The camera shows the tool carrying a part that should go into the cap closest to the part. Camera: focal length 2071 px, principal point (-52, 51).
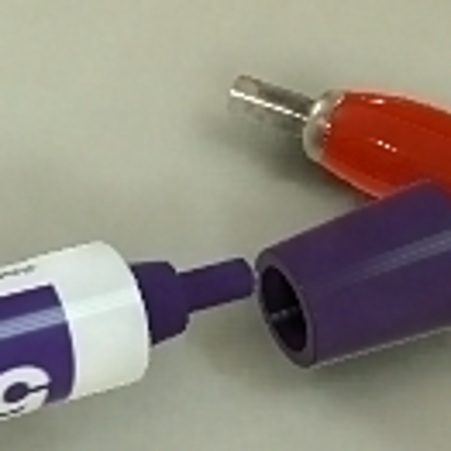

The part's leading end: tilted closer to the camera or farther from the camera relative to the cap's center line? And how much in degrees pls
5 deg farther
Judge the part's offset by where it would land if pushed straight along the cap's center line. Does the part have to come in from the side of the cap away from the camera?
No
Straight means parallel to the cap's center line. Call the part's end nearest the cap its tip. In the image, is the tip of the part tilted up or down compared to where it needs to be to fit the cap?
down
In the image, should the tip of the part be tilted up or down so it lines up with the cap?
up
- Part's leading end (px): (257, 273)
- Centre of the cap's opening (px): (283, 309)
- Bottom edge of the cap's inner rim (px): (300, 352)
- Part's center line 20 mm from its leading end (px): (110, 312)
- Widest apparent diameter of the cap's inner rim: 92 px
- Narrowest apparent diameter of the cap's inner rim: 34 px
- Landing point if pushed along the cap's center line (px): (285, 263)
